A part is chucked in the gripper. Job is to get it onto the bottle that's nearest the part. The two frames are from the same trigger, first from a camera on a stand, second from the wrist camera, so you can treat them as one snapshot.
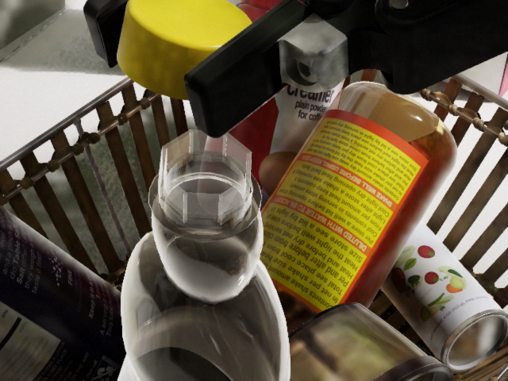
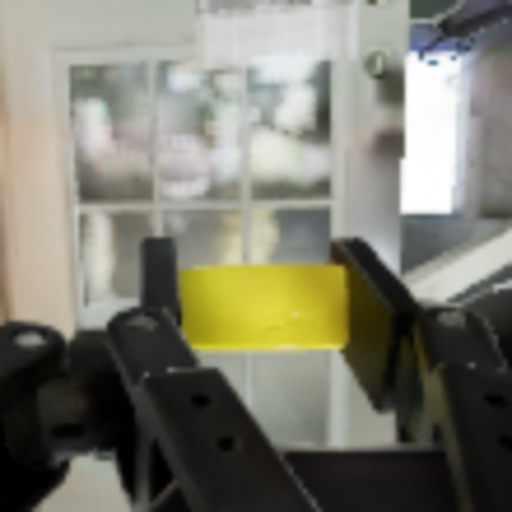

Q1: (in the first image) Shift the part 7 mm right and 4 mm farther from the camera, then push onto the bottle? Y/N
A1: No. Swing the part's back end 12 degrees left and 14 degrees closer to the camera, pivoting on its leading end. Then make that move, and push it straight on.
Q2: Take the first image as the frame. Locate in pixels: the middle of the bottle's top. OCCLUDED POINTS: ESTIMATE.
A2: [205, 162]
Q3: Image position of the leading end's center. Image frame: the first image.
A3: [179, 68]
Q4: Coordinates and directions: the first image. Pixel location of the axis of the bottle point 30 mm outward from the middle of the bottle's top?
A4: [206, 88]
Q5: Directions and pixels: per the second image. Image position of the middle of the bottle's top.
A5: [274, 65]
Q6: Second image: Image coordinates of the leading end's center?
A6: [260, 269]
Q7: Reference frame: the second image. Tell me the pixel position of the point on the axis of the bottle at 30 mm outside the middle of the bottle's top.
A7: [276, 223]
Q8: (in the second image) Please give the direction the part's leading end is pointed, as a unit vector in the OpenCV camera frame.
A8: [-0.02, -1.00, 0.07]
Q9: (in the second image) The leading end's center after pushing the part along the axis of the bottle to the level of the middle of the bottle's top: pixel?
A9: [257, 66]
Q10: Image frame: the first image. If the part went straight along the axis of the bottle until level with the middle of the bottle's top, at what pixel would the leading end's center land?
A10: [181, 172]
